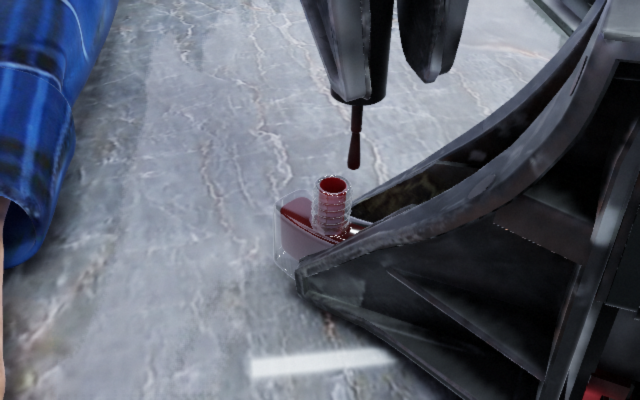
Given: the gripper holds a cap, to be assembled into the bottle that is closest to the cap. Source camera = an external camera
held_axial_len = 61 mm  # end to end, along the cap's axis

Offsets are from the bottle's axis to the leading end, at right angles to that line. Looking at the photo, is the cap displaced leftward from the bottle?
No
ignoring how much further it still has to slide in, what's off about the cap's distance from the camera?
it's too far
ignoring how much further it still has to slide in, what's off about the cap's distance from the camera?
it's too far
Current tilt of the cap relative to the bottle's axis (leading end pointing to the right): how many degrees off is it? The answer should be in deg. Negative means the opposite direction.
1
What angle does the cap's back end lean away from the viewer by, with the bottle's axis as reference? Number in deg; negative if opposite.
2
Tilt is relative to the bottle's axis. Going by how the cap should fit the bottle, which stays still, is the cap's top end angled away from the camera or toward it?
The top end is angled 2 degrees away from the camera.
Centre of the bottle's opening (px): (333, 184)
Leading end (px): (353, 167)
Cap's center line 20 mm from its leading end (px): (356, 108)
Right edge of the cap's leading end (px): (360, 167)
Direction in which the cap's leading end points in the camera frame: [-0.01, 0.78, 0.62]
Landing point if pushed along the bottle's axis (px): (353, 168)
